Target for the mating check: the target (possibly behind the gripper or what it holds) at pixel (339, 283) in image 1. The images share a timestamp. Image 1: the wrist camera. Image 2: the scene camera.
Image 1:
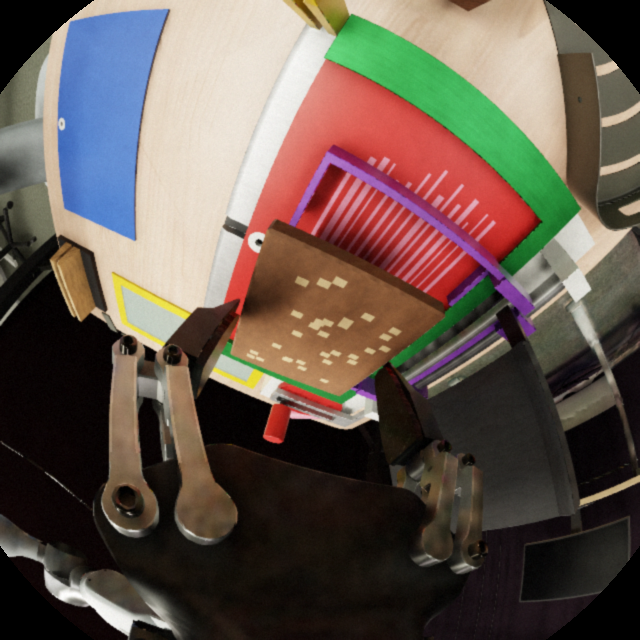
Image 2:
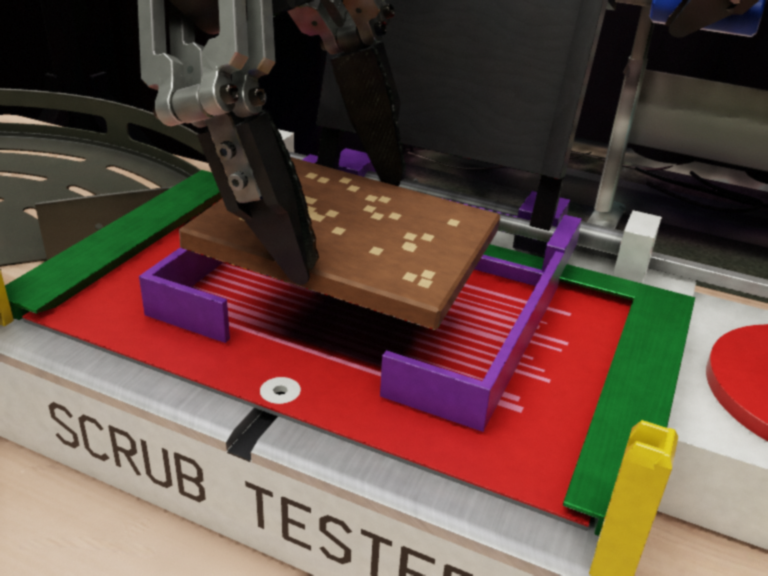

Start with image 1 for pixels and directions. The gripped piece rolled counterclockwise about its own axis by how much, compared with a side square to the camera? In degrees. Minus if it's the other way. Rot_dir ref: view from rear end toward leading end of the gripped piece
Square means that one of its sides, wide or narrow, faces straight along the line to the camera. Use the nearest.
-14.4
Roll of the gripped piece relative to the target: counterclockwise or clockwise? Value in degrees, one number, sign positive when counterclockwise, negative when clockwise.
2.7
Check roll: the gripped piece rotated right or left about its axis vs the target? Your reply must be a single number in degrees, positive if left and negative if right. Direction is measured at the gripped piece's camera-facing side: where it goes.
2.7
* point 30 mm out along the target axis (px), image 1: (332, 316)
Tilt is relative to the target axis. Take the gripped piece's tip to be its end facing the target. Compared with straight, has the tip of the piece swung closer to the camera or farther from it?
closer
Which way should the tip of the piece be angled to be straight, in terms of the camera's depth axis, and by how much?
Away from the camera, 3.2°
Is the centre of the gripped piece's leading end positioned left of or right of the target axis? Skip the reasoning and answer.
left
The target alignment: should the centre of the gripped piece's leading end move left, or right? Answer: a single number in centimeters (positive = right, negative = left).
0.61
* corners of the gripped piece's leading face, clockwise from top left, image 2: (178, 249), (282, 172), (497, 232), (436, 332)
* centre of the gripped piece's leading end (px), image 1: (318, 327)
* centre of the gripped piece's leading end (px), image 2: (347, 240)
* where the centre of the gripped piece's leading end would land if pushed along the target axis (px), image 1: (330, 280)
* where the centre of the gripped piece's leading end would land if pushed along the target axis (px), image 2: (345, 322)
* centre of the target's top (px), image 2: (348, 314)
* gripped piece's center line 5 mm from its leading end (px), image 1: (317, 334)
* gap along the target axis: 3.99 cm
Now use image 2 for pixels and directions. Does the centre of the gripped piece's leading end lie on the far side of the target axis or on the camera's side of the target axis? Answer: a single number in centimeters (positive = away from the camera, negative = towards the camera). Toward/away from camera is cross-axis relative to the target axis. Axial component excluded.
-0.60
